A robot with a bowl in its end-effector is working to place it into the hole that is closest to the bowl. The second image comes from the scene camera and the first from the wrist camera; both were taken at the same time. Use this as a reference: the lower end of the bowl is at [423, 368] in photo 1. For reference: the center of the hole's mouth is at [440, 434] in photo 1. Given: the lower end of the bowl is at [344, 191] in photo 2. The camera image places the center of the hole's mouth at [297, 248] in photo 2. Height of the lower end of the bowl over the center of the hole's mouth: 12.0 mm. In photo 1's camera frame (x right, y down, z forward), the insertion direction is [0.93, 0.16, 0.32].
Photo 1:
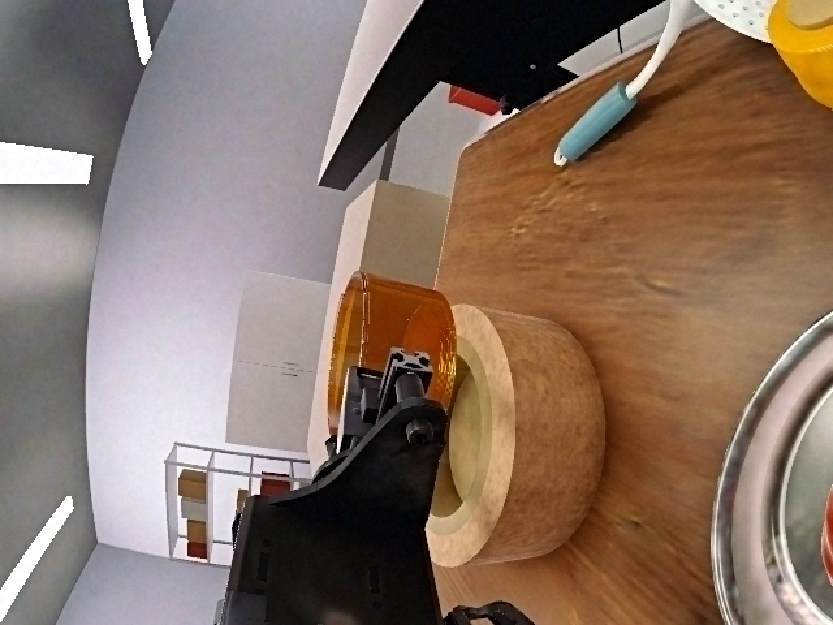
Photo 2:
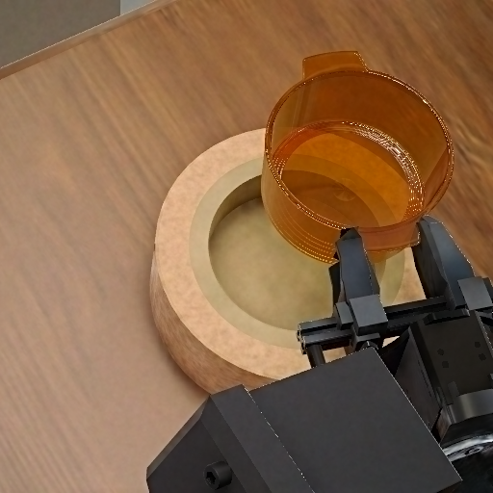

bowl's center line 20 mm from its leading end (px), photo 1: [384, 364]
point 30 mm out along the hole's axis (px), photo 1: [382, 430]
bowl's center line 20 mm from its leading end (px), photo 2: [351, 170]
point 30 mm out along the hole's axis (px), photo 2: [307, 218]
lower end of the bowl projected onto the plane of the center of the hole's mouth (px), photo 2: [339, 203]
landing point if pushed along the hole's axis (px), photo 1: [445, 371]
